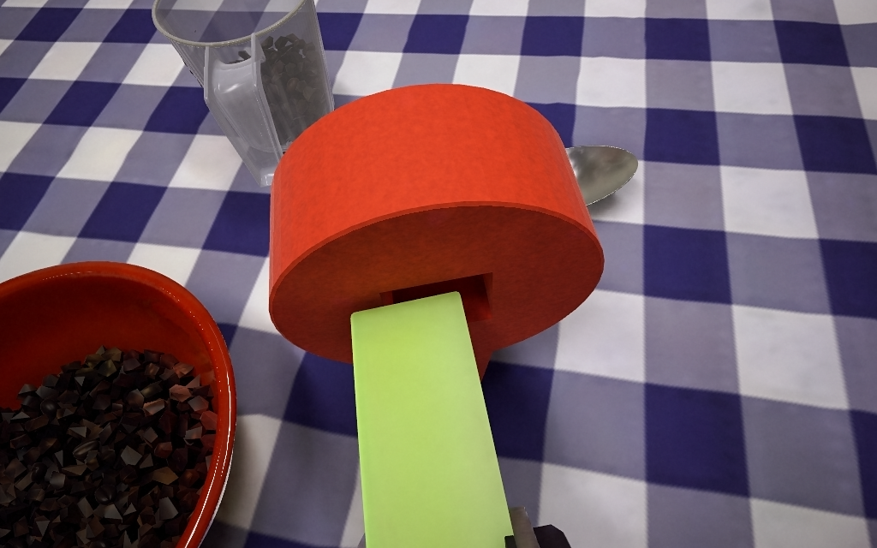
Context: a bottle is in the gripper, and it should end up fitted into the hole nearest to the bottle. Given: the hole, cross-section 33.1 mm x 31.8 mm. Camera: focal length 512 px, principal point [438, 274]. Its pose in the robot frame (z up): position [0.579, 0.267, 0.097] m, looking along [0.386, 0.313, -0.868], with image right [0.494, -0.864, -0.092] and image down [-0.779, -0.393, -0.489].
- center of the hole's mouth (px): [440, 306]
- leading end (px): [413, 323]
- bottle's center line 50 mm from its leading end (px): [438, 491]
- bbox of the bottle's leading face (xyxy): [352, 287, 465, 354]
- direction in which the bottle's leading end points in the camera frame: [-0.16, -0.80, 0.58]
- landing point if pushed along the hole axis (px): [411, 314]
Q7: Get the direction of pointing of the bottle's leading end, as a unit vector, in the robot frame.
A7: [0.77, 0.63, -0.09]
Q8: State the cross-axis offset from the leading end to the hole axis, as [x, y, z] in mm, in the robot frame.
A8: [5.9, -7.4, 2.1]
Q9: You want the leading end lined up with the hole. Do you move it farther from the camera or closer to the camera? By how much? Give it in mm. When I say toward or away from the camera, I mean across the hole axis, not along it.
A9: closer, 3 mm
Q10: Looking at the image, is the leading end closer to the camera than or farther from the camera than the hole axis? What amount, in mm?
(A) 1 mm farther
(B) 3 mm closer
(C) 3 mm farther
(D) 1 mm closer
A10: C
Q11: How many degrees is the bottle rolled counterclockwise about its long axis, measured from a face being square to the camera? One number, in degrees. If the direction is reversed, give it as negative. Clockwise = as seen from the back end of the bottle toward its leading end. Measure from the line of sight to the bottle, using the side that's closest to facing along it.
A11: 5
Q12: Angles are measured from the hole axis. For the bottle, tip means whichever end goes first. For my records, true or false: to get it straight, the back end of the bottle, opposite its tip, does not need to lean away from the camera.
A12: False
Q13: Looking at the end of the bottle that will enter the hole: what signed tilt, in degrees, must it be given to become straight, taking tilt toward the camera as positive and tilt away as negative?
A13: 5°
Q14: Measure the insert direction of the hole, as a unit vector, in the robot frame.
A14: [0.78, 0.62, 0.00]
